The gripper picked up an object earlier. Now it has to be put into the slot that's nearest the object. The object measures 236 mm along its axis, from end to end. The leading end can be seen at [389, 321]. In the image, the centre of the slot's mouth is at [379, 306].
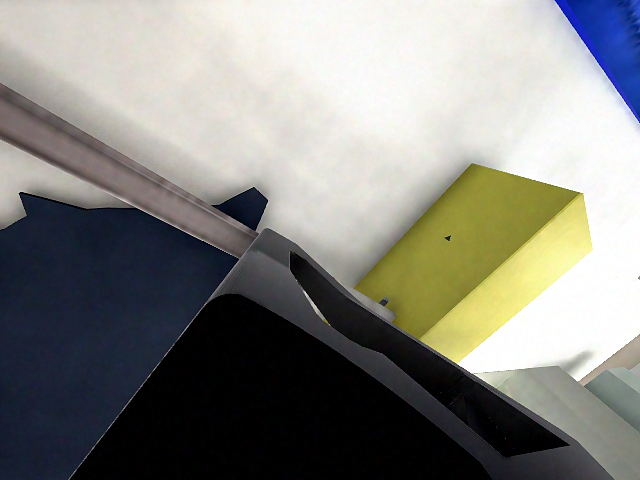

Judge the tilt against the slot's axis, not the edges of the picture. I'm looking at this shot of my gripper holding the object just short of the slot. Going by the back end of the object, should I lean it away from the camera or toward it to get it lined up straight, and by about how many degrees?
Toward the camera, 4°
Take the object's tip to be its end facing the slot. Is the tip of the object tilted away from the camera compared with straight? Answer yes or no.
no
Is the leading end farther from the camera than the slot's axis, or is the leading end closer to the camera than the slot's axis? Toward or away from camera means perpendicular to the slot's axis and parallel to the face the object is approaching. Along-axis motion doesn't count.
Closer
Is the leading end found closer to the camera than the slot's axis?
Yes
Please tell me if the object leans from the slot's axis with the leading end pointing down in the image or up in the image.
Down
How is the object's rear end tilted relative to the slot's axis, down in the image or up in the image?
Up
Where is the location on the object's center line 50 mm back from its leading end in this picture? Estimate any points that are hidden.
[315, 281]
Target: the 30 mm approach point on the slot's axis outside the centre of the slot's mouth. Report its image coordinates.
[342, 287]
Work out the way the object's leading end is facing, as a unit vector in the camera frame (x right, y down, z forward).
[0.73, 0.49, 0.49]
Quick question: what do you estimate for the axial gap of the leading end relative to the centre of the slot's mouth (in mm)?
0 mm
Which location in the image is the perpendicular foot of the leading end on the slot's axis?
[378, 306]
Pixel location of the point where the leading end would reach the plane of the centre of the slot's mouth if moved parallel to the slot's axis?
[389, 322]
